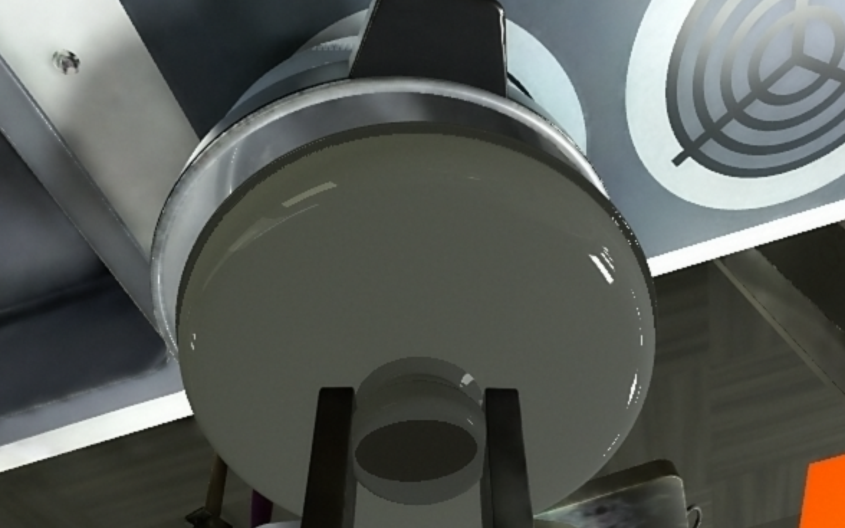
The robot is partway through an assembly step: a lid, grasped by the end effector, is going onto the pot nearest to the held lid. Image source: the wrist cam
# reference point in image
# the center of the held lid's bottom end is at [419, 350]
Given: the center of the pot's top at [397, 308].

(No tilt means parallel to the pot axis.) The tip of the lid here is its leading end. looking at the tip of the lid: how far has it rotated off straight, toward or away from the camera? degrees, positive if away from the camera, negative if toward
+7.2°

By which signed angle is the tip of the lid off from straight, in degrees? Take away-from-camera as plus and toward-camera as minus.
+7.2°

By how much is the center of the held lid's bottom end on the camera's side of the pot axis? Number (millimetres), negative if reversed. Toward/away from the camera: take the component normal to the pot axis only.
-5.7

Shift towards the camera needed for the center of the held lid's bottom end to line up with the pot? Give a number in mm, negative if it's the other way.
5.7

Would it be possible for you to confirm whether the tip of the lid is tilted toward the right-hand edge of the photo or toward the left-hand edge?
It is tilted toward the right-hand edge.

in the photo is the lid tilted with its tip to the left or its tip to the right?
right
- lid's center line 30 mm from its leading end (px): [418, 438]
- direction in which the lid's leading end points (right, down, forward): [-0.02, -0.44, 0.90]
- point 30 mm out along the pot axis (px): [405, 394]
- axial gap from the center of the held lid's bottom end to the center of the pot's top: 10.9 mm
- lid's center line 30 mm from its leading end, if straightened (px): [432, 449]
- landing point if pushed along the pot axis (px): [415, 322]
